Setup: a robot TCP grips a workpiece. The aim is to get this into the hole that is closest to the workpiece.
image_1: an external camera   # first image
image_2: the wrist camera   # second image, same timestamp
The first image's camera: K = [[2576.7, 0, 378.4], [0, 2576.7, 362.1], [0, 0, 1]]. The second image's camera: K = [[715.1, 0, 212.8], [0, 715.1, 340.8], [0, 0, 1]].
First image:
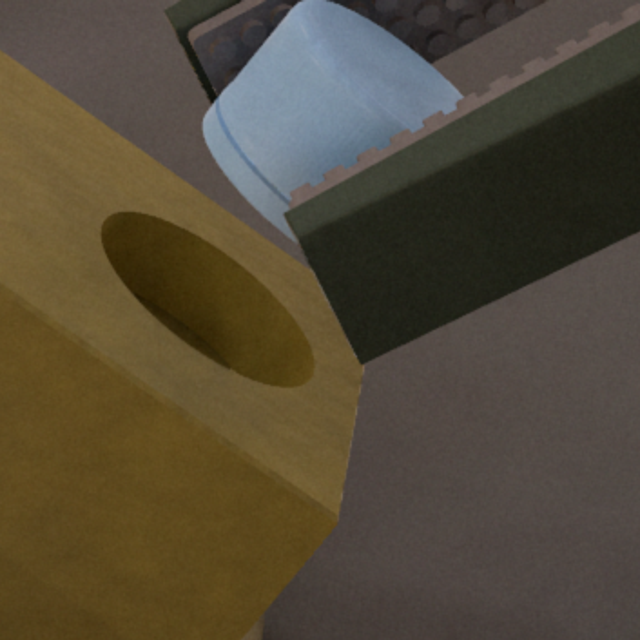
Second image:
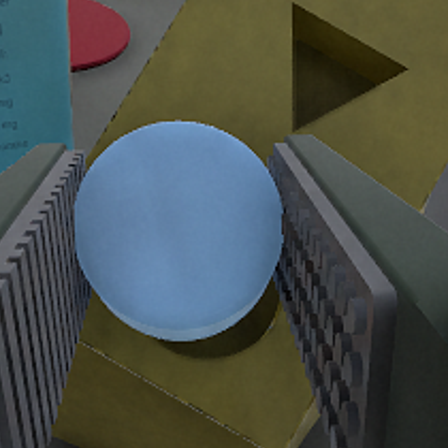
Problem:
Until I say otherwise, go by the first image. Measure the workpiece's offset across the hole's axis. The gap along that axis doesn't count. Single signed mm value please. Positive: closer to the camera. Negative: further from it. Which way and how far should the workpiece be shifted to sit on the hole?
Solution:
-4.6
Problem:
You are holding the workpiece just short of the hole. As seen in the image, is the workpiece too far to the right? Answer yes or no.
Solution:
Yes
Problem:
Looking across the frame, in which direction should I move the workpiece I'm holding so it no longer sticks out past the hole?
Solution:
To the left.
